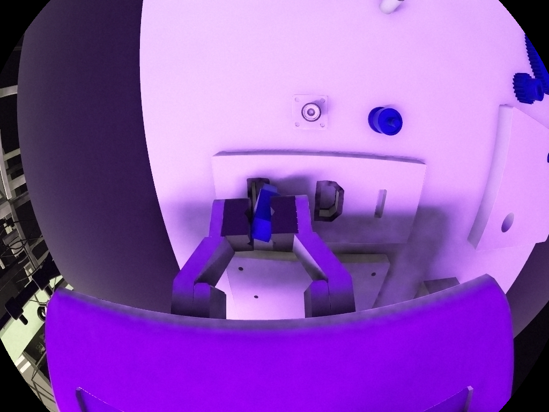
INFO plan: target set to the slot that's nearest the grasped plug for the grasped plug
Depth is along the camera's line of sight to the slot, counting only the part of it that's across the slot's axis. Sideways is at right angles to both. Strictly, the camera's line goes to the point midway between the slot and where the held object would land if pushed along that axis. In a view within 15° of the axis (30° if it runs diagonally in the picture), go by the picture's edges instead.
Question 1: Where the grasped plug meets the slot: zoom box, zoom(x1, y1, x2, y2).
zoom(210, 160, 310, 260)
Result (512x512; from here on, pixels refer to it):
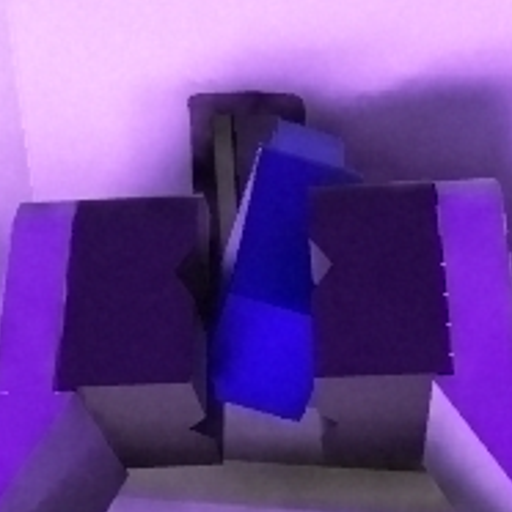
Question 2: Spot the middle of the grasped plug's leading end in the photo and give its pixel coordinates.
(281, 211)
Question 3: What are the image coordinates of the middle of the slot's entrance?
(250, 202)
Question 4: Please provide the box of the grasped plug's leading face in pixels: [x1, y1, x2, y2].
[224, 118, 341, 296]
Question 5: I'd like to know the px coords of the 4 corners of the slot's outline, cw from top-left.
(209, 113), (282, 114), (290, 285), (222, 282)
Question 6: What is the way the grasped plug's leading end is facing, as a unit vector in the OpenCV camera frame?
[0.00, -0.45, 0.89]
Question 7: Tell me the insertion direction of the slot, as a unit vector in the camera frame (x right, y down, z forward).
[0.13, -0.44, 0.89]
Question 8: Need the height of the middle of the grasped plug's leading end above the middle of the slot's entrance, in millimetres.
4
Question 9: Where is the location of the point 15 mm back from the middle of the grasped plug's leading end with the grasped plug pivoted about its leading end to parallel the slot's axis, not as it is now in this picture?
(251, 282)
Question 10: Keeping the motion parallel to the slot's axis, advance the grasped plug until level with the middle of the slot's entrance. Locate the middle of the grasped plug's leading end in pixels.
(288, 194)
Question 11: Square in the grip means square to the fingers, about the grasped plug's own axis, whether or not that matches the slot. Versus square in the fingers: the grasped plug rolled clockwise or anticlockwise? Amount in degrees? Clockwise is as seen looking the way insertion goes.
21° clockwise
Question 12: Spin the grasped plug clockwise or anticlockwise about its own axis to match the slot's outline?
Anticlockwise
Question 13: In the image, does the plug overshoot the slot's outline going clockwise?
Yes.
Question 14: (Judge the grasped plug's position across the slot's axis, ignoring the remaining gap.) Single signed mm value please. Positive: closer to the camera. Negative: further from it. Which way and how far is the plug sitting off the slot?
3
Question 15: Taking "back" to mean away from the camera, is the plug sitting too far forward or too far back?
too far forward
